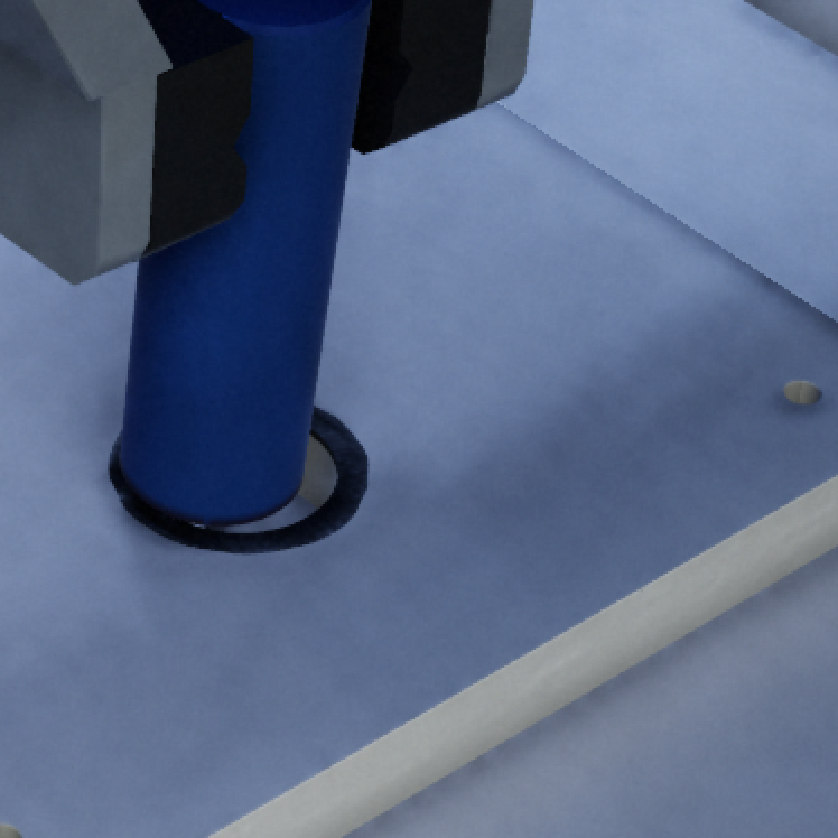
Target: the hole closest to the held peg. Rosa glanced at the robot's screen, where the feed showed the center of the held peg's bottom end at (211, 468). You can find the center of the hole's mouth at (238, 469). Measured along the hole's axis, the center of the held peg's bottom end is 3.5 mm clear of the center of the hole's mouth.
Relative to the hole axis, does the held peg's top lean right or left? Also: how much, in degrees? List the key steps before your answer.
Leading end at (211, 468)
30 mm back along its center line: (246, 179)
If it were straight, that would be at (219, 171)
The difference has a component of 26.8 px right
At about 12.67 px/mm, that's 26.8 / 12.67 = 2.1 mm
Its top leans asin(2.1 / 30) = 4° that way, so its leading end points left
Answer: Right, 4°
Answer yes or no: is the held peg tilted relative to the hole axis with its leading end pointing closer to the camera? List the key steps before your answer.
Leading end at (211, 468)
30 mm back along its center line: (246, 179)
If it were straight, that would be at (219, 171)
The difference has a component of 5.7 px closer to the camera
At about 7.3 px/mm, that's 5.7 / 7.3 = 0.8 mm
Its top leans asin(0.8 / 30) = 2° that way, so its leading end points farther from the camera
Answer: No
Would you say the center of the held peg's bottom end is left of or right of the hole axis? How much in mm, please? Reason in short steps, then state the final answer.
Leading end at (211, 468), hole at (238, 469)
Gap along the axis ≈ 3.5 mm
Pushed straight in, it lands at (210, 501)
Its miss has a component of 27.3 px left
Scale that way ≈ 11.66 px/mm
Offset = 27.3 / 11.66 = 2.3 mm
Answer: Left, 2.3 mm
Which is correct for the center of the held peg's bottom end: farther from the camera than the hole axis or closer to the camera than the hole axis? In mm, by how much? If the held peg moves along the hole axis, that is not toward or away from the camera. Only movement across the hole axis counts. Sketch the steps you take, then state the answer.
Leading end at (211, 468), hole at (238, 469)
Gap along the axis ≈ 3.5 mm
Pushed straight in, it lands at (210, 501)
Its miss has a component of 33.0 px closer to the camera
Scale that way ≈ 7.4 px/mm
Offset = 33.0 / 7.4 = 4.5 mm
Answer: Closer, 4.5 mm
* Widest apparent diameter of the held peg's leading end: 185 px
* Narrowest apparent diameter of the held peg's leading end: 120 px
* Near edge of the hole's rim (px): (236, 533)
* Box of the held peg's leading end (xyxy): [119, 409, 302, 530]
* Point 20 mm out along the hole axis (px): (245, 279)
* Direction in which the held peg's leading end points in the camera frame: [-0.09, 0.68, 0.72]
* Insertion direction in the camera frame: [-0.02, 0.71, 0.71]
